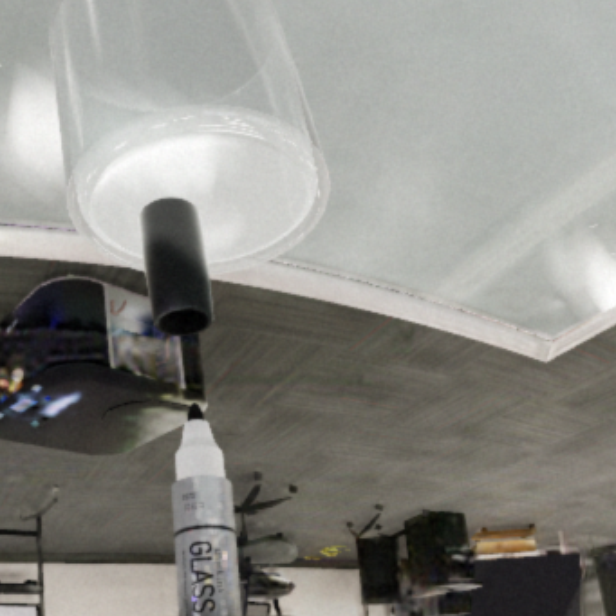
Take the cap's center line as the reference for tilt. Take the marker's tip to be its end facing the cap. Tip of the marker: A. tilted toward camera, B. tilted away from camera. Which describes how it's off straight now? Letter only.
B

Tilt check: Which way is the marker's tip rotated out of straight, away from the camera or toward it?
The tip is rotated 4° away from the camera.

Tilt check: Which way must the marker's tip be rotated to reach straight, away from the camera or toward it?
The tip must be rotated 4° toward the camera.

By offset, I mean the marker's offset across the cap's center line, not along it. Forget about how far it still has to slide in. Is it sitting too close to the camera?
No

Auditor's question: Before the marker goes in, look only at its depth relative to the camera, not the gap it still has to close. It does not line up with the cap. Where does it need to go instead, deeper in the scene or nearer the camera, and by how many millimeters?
Nearer the camera, 9.8 mm
